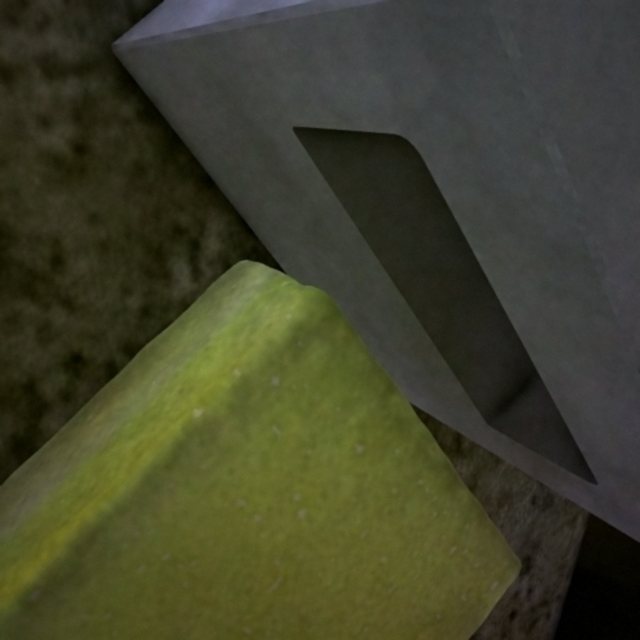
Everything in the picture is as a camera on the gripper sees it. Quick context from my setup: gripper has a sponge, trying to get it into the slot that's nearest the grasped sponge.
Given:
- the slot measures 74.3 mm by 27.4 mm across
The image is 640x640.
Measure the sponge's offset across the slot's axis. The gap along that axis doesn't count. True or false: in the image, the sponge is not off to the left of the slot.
True
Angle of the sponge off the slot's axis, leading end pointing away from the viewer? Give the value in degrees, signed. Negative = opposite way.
1
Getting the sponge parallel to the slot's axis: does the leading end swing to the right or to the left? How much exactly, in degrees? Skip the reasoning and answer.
0 degrees
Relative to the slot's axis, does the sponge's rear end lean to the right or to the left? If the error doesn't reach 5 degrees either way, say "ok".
ok
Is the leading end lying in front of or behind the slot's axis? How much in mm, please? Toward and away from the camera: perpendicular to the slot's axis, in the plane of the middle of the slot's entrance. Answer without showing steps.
3 mm behind
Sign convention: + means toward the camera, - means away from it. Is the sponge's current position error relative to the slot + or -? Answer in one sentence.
The error is -.
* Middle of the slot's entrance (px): (460, 324)
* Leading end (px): (403, 421)
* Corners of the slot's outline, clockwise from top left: (289, 125), (410, 135), (604, 491), (487, 425)
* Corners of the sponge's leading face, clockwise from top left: (245, 248), (327, 283), (534, 564), (446, 500)
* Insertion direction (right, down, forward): [0.69, -0.70, 0.19]
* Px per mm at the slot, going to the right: 6.5
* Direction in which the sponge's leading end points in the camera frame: [0.69, -0.70, 0.20]
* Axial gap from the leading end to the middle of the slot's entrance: 17 mm
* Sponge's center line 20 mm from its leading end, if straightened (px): (313, 520)
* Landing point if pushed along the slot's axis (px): (474, 343)
